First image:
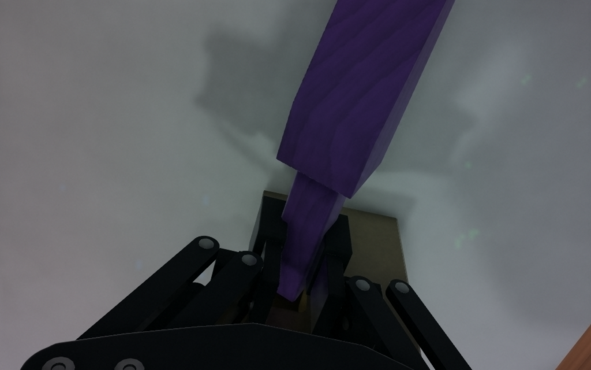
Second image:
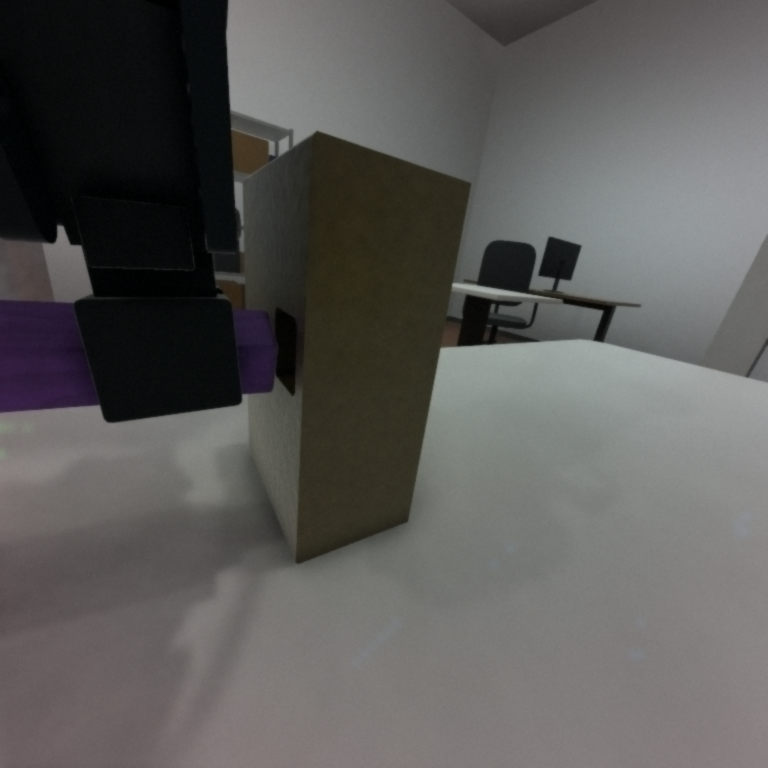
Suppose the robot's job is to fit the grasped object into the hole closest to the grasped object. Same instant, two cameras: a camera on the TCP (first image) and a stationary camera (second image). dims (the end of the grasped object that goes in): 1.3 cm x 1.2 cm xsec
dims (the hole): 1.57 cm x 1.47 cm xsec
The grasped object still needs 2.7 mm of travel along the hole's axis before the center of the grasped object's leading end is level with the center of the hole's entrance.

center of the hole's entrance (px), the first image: (283, 288)
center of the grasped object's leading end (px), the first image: (285, 281)
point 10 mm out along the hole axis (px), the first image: (290, 264)
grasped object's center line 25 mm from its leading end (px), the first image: (309, 219)
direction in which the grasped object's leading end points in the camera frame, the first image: [-0.27, 0.78, 0.56]
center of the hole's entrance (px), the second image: (284, 350)
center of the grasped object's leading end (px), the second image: (271, 352)
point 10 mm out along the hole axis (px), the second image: (231, 352)
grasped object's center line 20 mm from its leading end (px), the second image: (151, 354)
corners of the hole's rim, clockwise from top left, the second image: (275, 305), (297, 319), (294, 399), (274, 374)
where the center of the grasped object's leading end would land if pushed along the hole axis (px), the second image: (284, 351)
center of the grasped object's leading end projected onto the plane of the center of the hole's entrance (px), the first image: (283, 287)
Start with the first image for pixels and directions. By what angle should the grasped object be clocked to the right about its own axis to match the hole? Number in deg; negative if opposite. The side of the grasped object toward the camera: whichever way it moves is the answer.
+24
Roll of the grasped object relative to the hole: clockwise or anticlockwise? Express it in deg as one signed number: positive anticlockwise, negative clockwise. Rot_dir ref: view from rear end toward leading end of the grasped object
-24
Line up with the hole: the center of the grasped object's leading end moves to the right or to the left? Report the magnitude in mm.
0 mm
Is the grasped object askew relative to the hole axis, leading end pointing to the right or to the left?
left
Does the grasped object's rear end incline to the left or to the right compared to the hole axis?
right
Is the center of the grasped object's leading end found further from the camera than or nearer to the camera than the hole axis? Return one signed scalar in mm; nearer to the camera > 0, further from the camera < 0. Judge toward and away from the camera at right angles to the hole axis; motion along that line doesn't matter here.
0
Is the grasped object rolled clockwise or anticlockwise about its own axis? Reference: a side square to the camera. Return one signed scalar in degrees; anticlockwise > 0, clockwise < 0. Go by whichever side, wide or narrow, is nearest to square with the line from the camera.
-14
